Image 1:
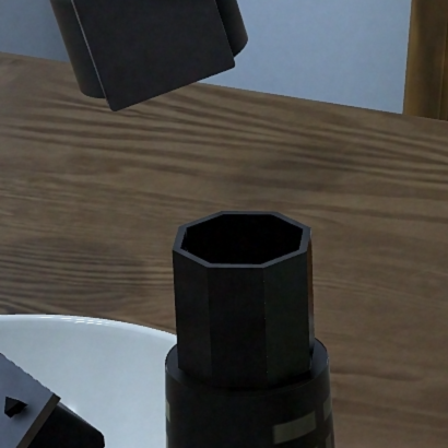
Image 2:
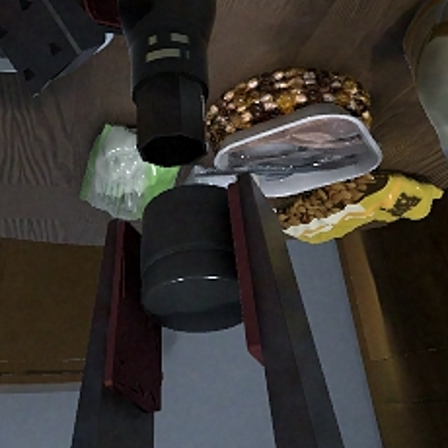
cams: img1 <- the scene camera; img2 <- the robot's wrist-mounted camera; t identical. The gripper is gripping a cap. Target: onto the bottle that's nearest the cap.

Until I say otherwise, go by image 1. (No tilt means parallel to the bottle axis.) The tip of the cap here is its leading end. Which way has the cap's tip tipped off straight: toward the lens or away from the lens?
Toward the lens, by 3°.
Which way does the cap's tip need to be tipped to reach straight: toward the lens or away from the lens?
Away from the lens, by 3°.
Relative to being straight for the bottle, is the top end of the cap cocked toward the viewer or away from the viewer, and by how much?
Away from the viewer, 3°
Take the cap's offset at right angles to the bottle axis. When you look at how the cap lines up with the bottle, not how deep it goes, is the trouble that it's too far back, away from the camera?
Yes
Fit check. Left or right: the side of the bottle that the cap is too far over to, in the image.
Left
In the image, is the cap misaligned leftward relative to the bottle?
Yes
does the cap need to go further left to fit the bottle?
no
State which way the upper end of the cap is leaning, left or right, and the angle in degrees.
Left, 15 degrees
